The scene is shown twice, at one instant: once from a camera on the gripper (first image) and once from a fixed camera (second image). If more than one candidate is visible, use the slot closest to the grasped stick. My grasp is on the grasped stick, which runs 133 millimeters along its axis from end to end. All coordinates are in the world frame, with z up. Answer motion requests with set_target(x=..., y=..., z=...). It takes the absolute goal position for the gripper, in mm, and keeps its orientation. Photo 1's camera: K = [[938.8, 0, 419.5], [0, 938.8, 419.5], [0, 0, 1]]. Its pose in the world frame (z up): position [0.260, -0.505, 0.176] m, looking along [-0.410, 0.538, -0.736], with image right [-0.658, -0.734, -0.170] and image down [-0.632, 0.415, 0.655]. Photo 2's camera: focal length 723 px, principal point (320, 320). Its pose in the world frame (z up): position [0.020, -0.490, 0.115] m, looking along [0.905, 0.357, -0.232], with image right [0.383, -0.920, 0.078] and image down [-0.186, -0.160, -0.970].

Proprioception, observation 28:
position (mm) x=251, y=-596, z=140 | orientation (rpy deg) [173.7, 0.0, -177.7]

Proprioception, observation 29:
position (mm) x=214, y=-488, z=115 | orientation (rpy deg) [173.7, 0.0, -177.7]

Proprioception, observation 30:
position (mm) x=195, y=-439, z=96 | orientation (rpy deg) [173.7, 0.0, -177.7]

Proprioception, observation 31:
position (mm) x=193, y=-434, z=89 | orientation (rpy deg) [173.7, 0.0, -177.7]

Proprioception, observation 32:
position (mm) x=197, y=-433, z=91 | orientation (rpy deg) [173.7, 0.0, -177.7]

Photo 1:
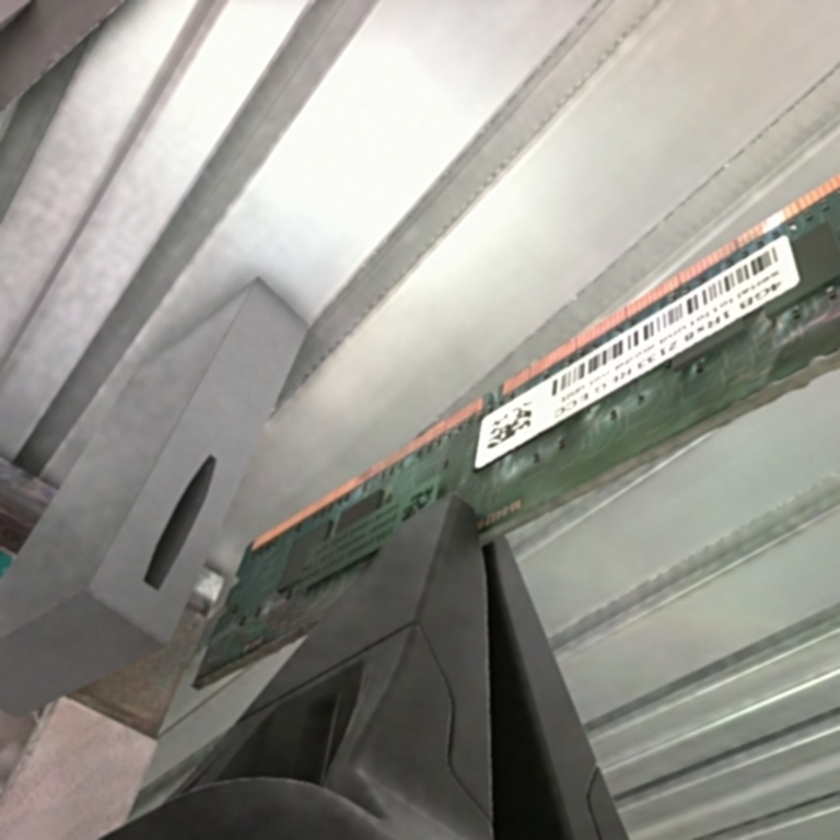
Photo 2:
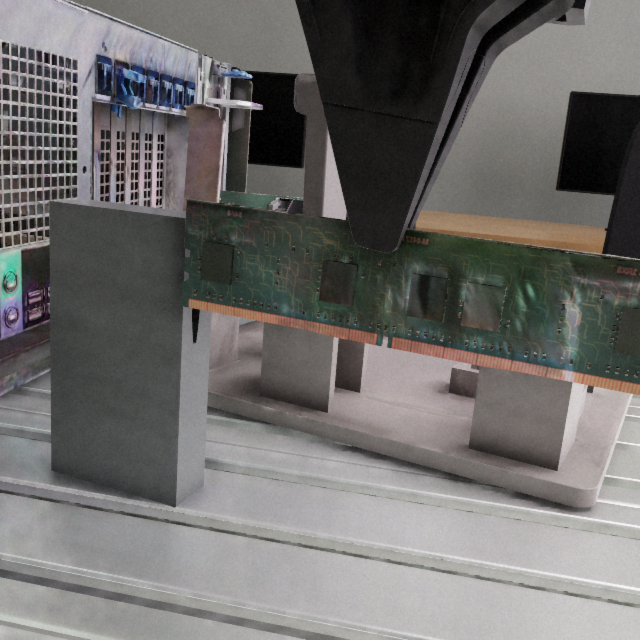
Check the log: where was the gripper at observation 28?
x=251, y=-596, z=140

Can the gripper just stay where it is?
set_target(x=197, y=-433, z=91)
